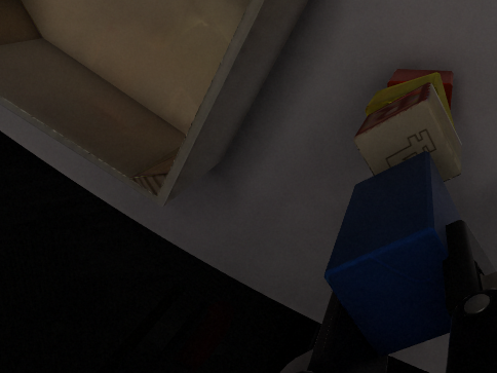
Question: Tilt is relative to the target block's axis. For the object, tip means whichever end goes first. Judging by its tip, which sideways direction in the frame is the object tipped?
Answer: Left
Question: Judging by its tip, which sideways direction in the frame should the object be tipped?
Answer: Right
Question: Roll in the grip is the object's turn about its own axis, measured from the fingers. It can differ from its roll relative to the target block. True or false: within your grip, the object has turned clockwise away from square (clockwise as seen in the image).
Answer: True
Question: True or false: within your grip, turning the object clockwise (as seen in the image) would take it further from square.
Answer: True
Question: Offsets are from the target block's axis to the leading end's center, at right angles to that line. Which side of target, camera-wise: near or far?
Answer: Far.
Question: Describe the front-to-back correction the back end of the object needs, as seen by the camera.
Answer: Leaning away from the camera
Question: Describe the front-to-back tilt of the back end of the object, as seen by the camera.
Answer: Leaning toward the camera
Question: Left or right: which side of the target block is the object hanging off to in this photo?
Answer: right
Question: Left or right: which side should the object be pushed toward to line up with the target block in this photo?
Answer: left
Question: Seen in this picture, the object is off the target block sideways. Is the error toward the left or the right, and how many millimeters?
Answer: Toward the right, 4.2 mm
